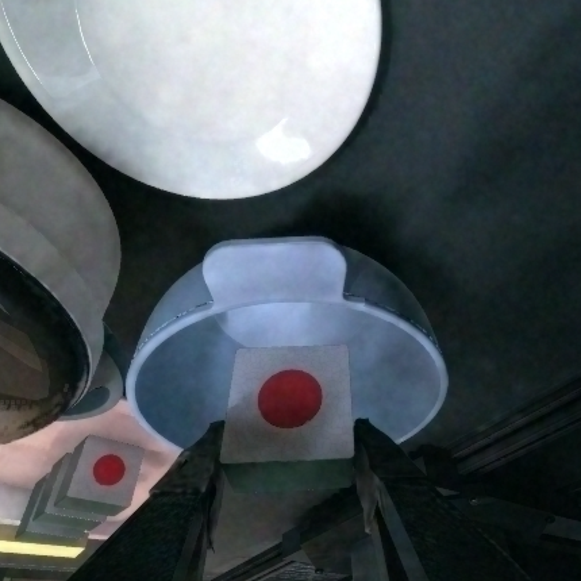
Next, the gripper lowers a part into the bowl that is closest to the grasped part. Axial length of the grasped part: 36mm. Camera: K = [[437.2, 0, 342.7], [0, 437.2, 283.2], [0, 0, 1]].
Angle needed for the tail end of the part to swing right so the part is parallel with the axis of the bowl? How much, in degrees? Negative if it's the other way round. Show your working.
Leading end at [294, 365]
30 mm back along its center line: [292, 454]
If it were straight, that would be at [295, 453]
The difference has a component of 3.0 px left
At about 3.54 px/mm, that's 3.0 / 3.54 = 0.8 mm
Its tail end leans asin(0.8 / 30) = 2° that way, so its leading end points right
=> +2
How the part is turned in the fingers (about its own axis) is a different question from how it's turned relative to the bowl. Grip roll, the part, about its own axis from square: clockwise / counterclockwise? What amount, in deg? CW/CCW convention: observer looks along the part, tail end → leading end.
6° counterclockwise
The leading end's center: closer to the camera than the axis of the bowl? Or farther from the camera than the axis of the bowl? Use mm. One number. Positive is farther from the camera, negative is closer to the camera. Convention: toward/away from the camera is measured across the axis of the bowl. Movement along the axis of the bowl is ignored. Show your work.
Leading end at [294, 365], bowl at [294, 405]
Gap along the axis ≈ 1.5 mm
Pushed straight in, it lands at [294, 361]
Its miss has a component of 43.8 px closer to the camera
Scale that way ≈ 1.54 px/mm
Offset = 43.8 / 1.54 = 28.4 mm
=> -28.4
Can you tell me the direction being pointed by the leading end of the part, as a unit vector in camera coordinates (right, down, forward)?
[-0.06, -0.72, 0.70]
